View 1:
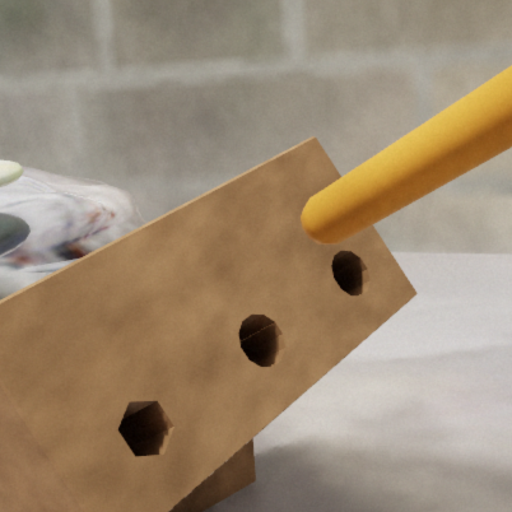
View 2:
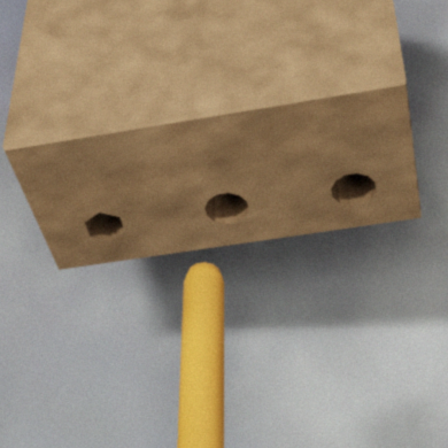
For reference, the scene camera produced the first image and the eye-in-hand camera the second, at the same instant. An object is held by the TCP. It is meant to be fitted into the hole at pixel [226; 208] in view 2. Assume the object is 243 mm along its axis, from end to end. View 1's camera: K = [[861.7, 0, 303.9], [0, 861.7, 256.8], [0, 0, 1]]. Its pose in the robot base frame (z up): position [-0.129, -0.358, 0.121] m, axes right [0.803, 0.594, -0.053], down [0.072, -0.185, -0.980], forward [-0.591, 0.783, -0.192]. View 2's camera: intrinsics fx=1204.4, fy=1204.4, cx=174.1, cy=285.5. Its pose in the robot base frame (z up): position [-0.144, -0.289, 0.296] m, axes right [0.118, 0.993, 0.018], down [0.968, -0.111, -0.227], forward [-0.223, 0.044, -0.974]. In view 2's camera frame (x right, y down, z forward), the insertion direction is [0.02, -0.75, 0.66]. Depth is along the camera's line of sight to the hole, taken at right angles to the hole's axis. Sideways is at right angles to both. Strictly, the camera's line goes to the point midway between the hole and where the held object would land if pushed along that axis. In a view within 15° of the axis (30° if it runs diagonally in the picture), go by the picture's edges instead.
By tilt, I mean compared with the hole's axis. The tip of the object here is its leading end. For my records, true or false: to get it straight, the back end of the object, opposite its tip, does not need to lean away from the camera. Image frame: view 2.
True
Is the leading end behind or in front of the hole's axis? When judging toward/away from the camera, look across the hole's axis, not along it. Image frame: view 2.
In front
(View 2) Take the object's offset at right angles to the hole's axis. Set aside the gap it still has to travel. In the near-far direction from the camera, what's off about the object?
It's too near the camera.
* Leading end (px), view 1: (318, 224)
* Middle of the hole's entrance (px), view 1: (262, 340)
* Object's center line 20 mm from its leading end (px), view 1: (436, 152)
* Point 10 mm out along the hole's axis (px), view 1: (304, 317)
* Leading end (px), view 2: (204, 272)
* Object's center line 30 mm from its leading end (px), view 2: (201, 428)
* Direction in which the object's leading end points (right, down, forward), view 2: [0.03, -0.77, 0.64]
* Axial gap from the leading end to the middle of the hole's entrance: 23 mm
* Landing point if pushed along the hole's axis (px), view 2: (204, 173)
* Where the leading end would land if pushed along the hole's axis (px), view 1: (216, 291)
